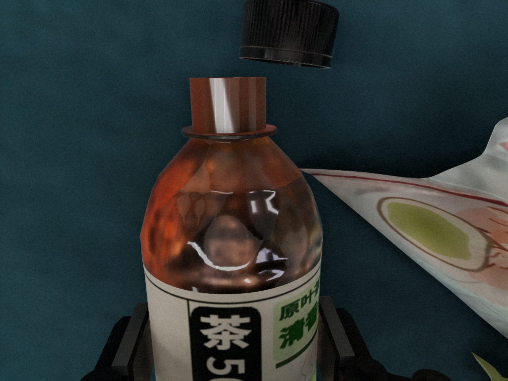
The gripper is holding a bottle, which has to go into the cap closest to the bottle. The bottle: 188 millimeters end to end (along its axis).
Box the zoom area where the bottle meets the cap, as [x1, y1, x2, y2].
[70, 20, 380, 330]
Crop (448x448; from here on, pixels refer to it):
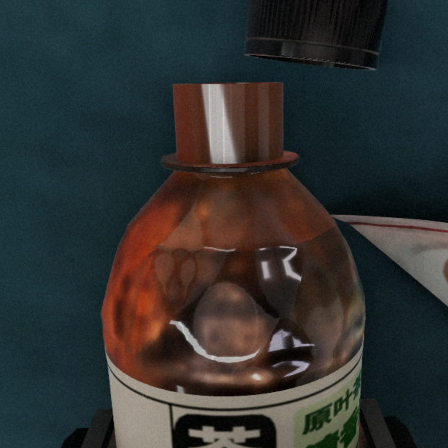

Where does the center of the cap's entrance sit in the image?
(310, 62)

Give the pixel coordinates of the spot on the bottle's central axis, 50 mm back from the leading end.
(234, 288)

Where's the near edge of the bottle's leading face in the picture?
(223, 83)

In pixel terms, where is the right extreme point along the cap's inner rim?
(370, 69)

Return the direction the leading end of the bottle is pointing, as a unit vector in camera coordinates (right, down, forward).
[-0.01, -0.95, -0.30]

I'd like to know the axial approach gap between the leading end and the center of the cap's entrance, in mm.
6.4 mm

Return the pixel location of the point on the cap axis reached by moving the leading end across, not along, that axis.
(306, 92)

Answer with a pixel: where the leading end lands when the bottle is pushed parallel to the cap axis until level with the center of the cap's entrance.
(230, 53)

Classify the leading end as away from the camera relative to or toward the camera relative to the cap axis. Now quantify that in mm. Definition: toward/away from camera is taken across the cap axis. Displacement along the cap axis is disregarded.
Hard to tell from this view: somewhere between 9.0 mm toward and 3.0 mm away. A closer look or another angle would help.

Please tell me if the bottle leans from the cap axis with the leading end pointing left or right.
left

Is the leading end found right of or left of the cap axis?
left
